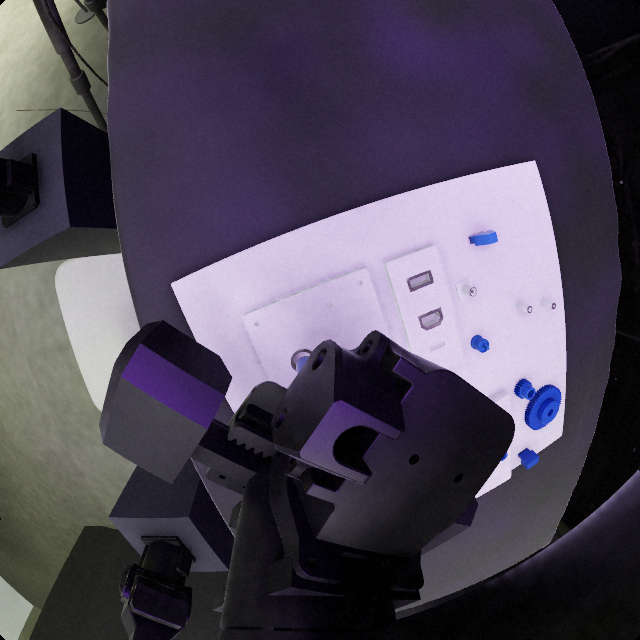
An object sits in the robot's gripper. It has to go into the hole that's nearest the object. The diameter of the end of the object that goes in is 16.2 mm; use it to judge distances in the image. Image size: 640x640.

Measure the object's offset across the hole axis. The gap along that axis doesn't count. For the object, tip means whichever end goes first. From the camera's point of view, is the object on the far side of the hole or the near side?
The near side

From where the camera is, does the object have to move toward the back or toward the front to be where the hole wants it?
back

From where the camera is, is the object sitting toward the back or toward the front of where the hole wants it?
front

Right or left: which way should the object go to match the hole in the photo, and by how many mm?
Left, 2 mm

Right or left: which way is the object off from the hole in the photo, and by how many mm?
Right, 2 mm
